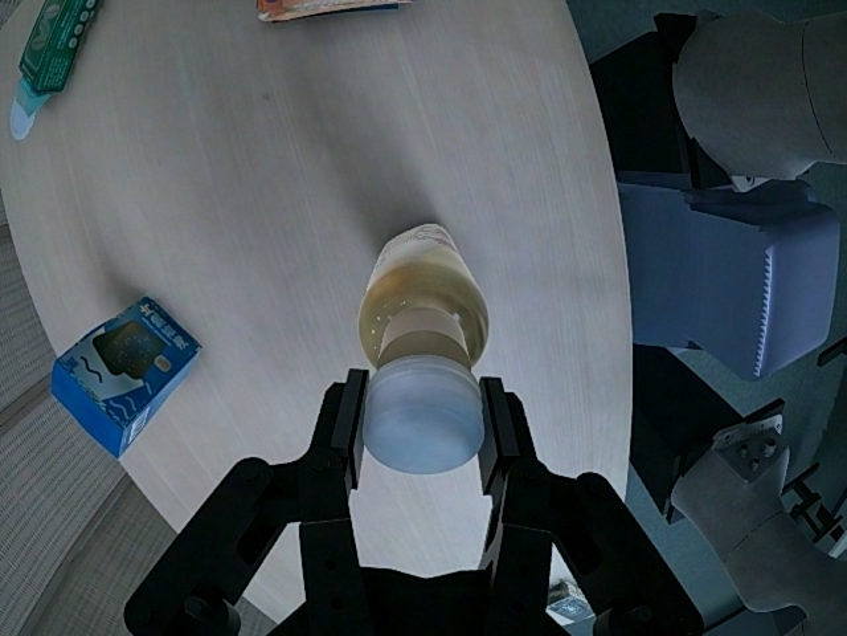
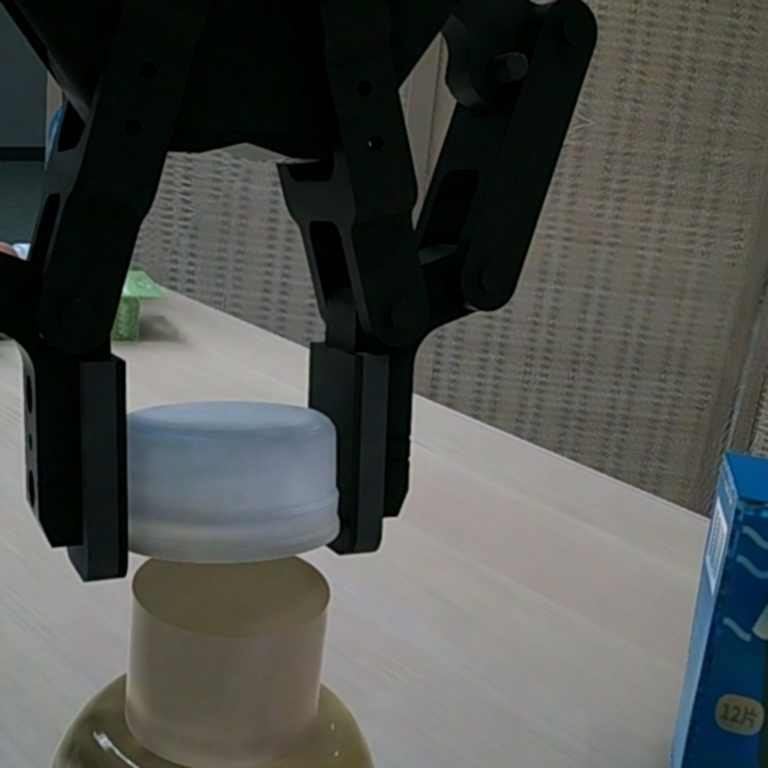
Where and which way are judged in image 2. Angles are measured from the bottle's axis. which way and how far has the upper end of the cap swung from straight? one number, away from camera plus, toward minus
+11°
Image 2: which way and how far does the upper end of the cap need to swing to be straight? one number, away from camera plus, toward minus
-11°
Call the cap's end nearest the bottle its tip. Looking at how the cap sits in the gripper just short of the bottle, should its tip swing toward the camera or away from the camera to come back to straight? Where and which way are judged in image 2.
Its tip should swing 11° away from the camera.
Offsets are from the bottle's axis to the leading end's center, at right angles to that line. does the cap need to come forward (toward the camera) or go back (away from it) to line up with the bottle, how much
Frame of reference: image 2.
forward, 5.2 mm
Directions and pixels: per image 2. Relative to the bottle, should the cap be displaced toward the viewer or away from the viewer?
Toward the viewer
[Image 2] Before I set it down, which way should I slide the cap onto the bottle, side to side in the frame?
Right
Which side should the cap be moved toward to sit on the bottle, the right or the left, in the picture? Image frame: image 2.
right
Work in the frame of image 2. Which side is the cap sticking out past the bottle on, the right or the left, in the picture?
left
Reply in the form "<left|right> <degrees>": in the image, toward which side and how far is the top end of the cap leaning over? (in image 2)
left 5
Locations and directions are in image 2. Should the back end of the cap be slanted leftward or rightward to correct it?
It should be slanted rightward.
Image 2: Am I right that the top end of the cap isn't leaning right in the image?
Yes
